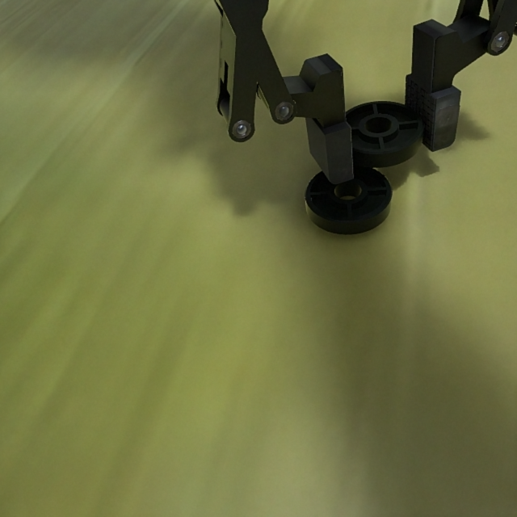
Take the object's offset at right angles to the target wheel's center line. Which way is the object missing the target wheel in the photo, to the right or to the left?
It's missing it to the right.
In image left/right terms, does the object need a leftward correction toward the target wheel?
Yes
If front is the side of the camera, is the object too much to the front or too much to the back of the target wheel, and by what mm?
Too much to the back, 16.6 mm.
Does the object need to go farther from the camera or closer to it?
Closer to the camera, by 16.6 mm.
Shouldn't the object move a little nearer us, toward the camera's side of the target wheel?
Yes
